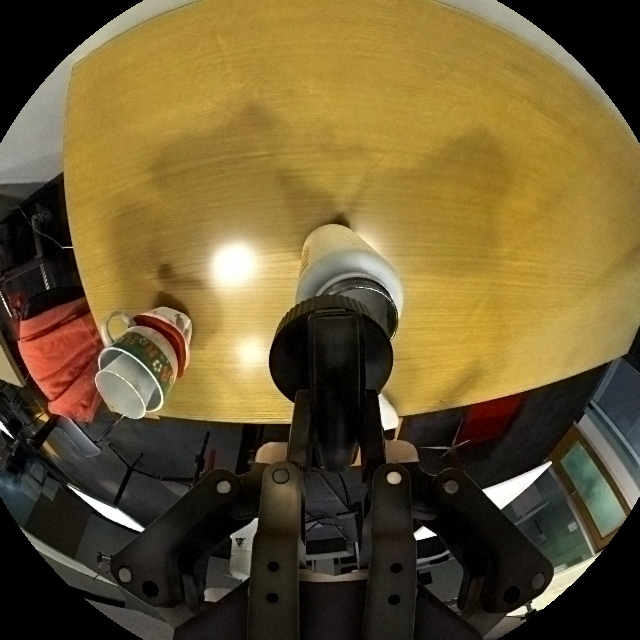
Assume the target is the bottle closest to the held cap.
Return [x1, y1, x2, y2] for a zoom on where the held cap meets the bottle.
[220, 240, 460, 480]
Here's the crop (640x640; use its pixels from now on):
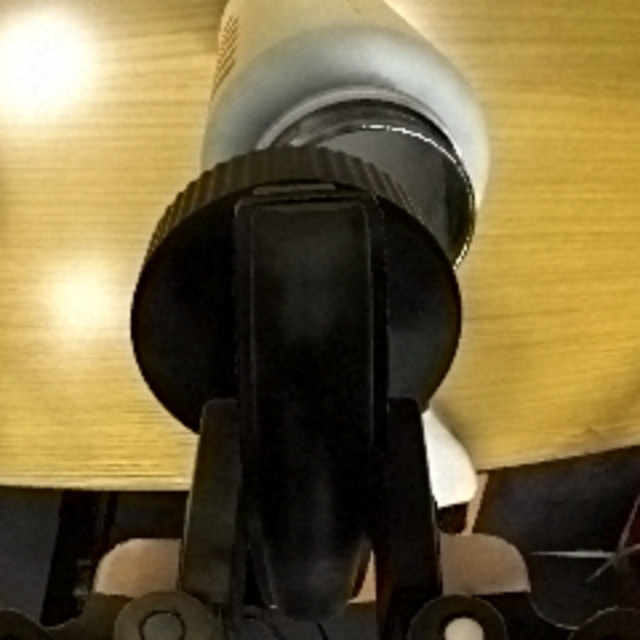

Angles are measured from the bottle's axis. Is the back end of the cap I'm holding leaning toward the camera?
Yes.

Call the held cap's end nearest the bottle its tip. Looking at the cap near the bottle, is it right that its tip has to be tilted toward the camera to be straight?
Yes

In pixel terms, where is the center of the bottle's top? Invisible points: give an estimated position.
(368, 230)

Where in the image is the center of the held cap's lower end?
(292, 285)

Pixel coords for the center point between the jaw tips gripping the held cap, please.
(313, 437)

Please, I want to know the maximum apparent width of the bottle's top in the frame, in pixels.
226

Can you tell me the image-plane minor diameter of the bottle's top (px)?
194

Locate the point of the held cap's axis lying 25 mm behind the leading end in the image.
(299, 348)

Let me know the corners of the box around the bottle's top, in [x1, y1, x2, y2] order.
[255, 123, 477, 320]

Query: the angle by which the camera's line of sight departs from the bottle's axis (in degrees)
31

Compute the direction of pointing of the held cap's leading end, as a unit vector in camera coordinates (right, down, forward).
[-0.02, -0.40, 0.91]

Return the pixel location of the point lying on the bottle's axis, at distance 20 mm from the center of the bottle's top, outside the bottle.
(382, 272)

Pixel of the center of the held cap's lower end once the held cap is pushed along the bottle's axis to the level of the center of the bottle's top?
(287, 240)
